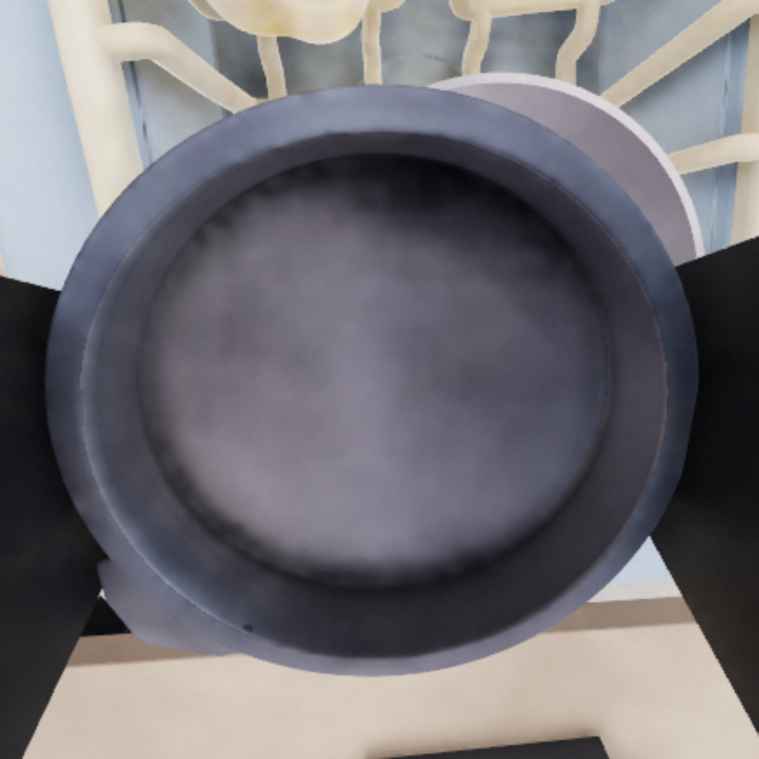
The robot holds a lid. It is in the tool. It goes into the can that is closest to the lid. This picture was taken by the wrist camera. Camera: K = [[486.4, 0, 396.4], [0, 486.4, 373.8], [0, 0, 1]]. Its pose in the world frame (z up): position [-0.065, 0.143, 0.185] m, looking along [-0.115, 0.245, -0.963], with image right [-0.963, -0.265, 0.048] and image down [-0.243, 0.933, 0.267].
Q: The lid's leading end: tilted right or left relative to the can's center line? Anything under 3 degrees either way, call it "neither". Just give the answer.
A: neither
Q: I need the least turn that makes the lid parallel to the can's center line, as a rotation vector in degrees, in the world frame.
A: [5, 1, 0]
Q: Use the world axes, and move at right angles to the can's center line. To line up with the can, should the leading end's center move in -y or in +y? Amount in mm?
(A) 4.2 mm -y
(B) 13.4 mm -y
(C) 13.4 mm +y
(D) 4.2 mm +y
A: B
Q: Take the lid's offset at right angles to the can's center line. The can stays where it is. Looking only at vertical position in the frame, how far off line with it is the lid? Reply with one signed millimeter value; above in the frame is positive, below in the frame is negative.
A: -9.4 mm
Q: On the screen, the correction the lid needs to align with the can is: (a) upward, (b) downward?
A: (a) upward
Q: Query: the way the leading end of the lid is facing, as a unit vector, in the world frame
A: [0.02, -0.09, -1.00]
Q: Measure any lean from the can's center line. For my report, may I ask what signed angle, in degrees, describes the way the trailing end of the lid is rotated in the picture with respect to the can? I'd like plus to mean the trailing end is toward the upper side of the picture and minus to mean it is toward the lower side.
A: -5°
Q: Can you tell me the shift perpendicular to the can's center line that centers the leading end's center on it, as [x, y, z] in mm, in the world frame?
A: [-13.2, -13.4, 0.0]
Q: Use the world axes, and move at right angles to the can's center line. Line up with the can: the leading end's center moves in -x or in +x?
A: -x
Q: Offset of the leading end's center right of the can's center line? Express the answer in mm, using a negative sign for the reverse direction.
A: -16.3
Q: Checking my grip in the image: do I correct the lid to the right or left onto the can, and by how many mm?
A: Right, 16.3 mm
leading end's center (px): [380, 403]
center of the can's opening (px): [492, 316]
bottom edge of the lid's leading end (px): [382, 586]
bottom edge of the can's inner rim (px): [482, 503]
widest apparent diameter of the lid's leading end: 473 px
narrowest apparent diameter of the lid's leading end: 435 px
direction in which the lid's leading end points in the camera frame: [-0.04, -0.36, 0.93]
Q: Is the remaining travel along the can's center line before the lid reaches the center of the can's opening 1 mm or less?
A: no
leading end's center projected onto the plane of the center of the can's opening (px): [379, 380]
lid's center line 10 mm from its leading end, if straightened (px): [382, 434]
